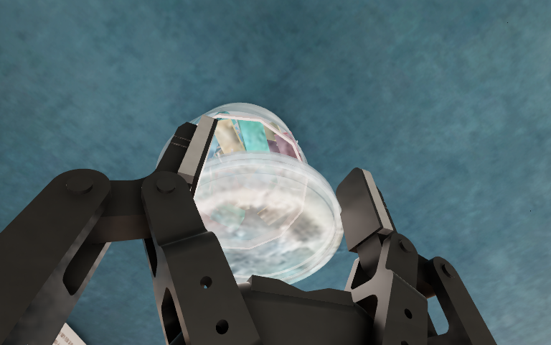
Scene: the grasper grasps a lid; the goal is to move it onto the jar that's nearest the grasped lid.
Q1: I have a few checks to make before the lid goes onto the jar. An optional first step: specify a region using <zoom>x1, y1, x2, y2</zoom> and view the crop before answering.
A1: <zoom>100, 45, 400, 345</zoom>
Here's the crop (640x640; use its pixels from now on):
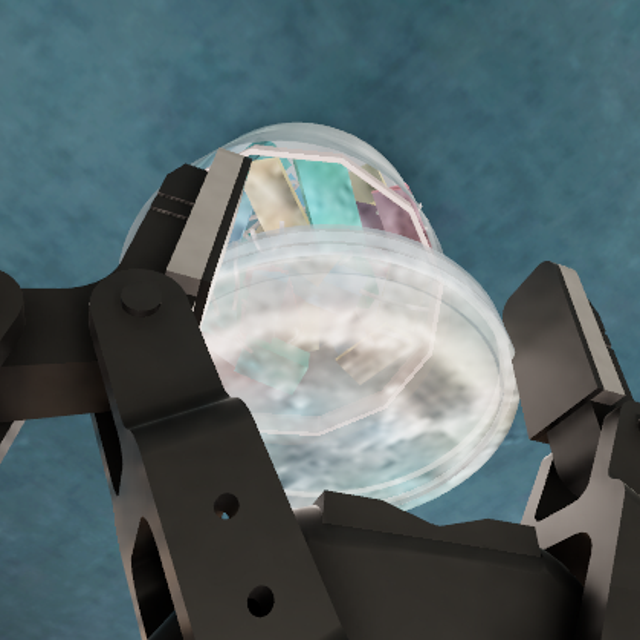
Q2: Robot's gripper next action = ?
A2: Swing the lid's rear end 3.4 degrees to the left and 13.2 degrees toward the viewer, pivoting on its leading end. Shift the lid 14 mm to the left and 14 mm toward the viewer. Then guide it straight on.
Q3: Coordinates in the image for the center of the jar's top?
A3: (288, 308)
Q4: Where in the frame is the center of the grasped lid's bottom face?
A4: (328, 384)
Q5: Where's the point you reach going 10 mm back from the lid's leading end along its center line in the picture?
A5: (328, 412)
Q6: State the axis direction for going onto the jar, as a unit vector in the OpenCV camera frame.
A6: [-0.06, -0.35, 0.93]
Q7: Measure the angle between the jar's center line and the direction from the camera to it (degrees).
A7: 25.6 degrees
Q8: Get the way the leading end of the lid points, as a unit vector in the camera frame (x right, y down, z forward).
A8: [-0.08, -0.56, 0.82]
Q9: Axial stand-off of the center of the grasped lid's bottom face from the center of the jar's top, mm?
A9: 16 mm
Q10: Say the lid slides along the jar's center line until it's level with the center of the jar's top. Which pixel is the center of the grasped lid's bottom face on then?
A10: (329, 354)
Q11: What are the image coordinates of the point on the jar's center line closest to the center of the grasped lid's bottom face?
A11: (282, 334)
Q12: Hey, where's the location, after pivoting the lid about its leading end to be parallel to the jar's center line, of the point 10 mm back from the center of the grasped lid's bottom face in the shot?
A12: (327, 405)
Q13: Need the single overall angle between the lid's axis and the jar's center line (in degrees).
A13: 13.6 degrees
